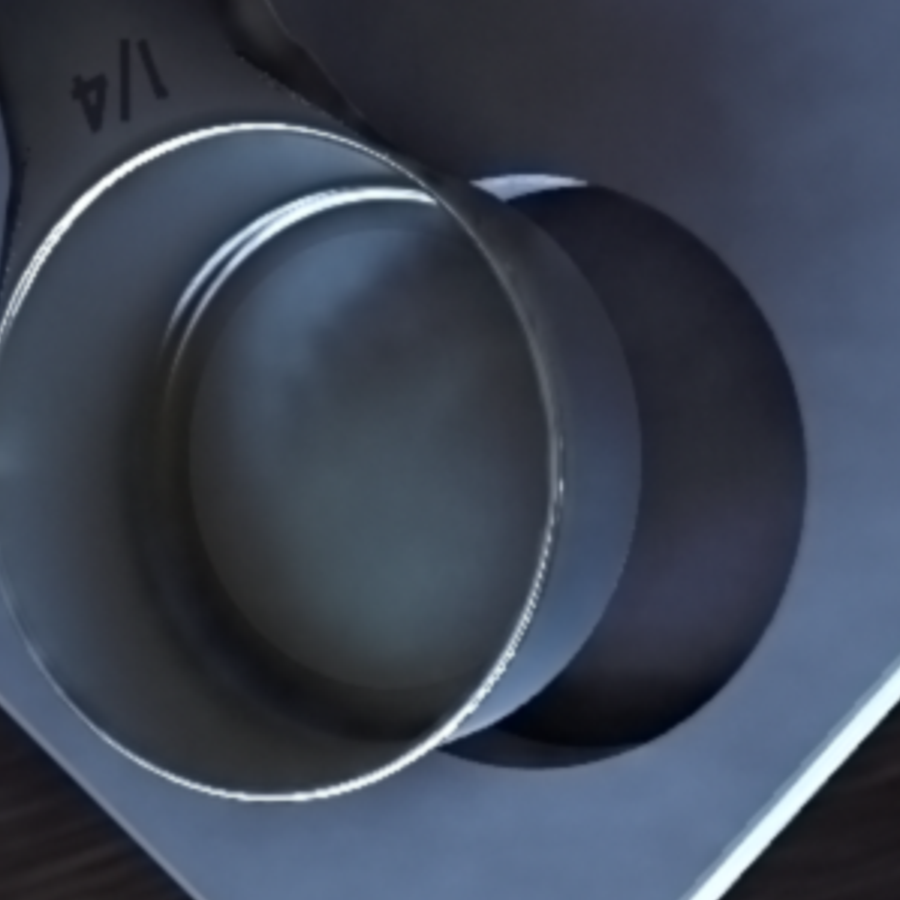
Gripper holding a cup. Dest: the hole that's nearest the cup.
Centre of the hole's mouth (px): (521, 478)
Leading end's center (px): (386, 462)
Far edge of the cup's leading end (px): (149, 486)
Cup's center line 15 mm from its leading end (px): (309, 463)
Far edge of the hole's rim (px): (258, 503)
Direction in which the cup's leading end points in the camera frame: [0.45, -0.15, 0.88]
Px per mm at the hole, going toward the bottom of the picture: 10.3
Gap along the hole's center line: 10.3 mm
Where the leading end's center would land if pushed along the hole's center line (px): (427, 458)
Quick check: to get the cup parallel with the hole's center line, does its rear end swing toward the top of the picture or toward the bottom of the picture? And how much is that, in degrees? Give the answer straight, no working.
2° down
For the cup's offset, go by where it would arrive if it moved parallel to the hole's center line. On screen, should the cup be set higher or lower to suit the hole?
lower
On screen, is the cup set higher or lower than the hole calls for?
higher
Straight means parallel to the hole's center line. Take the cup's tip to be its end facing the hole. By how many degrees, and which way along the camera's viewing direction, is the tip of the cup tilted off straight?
4° toward the camera
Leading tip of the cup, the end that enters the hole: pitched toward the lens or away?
Toward the lens
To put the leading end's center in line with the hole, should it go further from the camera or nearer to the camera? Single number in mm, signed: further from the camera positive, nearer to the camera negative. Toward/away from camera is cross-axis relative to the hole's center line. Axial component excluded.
-9.7
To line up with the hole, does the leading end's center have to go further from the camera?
No
